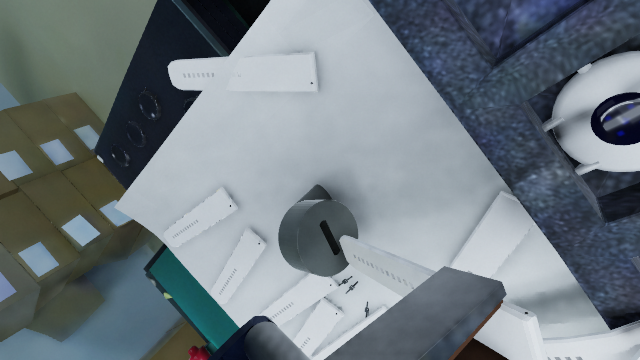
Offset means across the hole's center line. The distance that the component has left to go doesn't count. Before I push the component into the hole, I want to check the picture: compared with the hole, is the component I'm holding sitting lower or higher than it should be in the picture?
lower
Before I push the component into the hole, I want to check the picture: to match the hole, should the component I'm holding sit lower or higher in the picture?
higher
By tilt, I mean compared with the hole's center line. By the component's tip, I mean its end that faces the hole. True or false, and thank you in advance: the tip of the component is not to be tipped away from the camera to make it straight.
True
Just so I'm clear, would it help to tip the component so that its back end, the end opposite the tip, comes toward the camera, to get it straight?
No
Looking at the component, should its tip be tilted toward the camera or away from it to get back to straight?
toward
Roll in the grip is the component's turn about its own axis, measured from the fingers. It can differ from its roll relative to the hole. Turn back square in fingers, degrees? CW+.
-5°
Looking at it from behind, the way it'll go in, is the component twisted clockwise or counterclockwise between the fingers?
clockwise
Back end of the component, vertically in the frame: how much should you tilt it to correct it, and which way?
8°, up
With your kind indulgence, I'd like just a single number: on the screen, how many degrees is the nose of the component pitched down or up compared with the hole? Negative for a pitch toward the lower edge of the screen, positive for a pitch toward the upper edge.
+8°
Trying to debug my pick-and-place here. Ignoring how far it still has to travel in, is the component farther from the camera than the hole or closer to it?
Farther
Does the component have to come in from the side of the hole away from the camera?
Yes
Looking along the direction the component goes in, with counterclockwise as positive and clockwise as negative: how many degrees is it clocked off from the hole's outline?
-5°
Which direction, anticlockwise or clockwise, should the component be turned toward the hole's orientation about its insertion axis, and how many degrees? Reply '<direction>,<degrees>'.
anticlockwise,5
